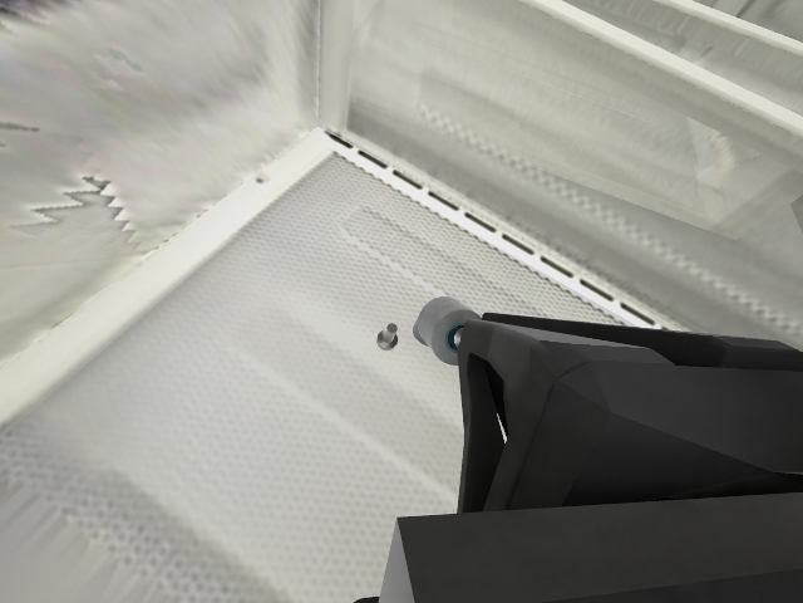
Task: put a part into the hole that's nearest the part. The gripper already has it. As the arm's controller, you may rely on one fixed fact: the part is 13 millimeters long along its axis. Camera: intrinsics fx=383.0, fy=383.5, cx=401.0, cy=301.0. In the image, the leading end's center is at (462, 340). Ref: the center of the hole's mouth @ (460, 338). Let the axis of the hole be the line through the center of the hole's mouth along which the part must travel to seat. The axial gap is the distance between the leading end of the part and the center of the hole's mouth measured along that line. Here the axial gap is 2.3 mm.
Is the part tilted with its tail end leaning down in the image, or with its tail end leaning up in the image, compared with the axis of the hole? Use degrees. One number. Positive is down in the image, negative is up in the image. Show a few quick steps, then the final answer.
Leading end at (462, 340)
10 mm back along its center line: (474, 337)
If it were straight, that would be at (473, 350)
The difference has a component of 12.0 px up in the image
At about 2.69 px/mm, that's 12.0 / 2.69 = 4.5 mm
Its tail end leans asin(4.5 / 10) = 27° that way, so its leading end points down in the image
So: -27

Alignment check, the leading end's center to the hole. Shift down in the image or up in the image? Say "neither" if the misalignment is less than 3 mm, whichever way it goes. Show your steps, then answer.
Leading end at (462, 340), hole at (460, 338)
Gap along the axis ≈ 2.3 mm
Pushed straight in, it lands at (460, 338)
Its miss has a component of 0.4 px down in the image
Scale that way ≈ 2.48 px/mm
Offset = 0.4 / 2.48 = 0.2 mm
So: neither
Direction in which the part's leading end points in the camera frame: [-0.25, 0.22, 0.94]
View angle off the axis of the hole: 29°
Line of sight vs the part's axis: 25°
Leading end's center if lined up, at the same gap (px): (462, 340)
